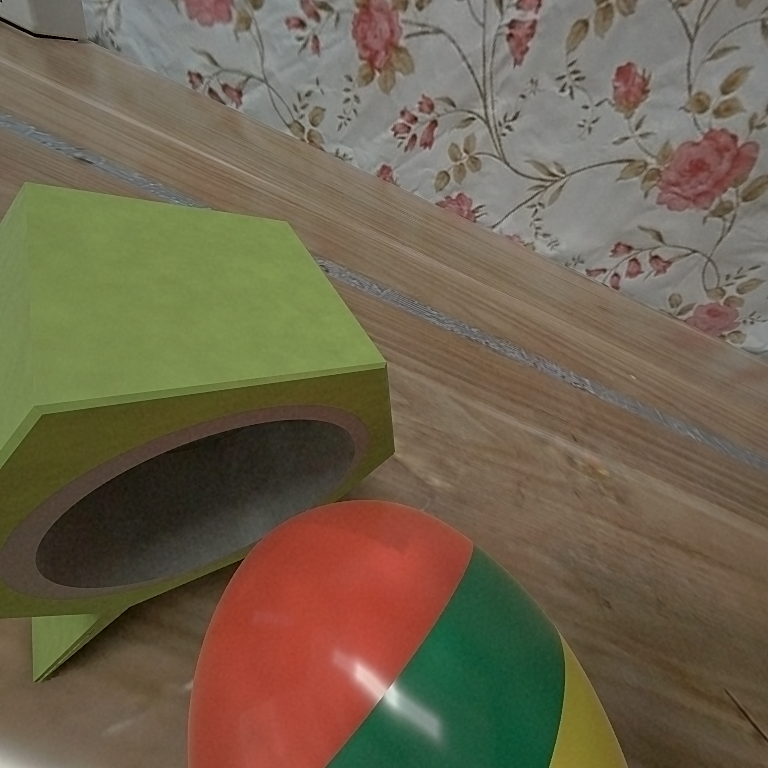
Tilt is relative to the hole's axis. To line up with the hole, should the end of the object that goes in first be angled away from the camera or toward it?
away
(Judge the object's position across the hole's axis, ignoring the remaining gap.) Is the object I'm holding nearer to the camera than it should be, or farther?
It's nearer than it should be.
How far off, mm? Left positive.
-5 mm
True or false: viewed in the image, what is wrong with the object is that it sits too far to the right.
True
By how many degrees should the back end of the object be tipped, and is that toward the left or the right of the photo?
15°, toward the left.
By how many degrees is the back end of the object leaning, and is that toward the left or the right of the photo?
15°, toward the right.
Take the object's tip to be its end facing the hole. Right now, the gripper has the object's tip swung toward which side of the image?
Left
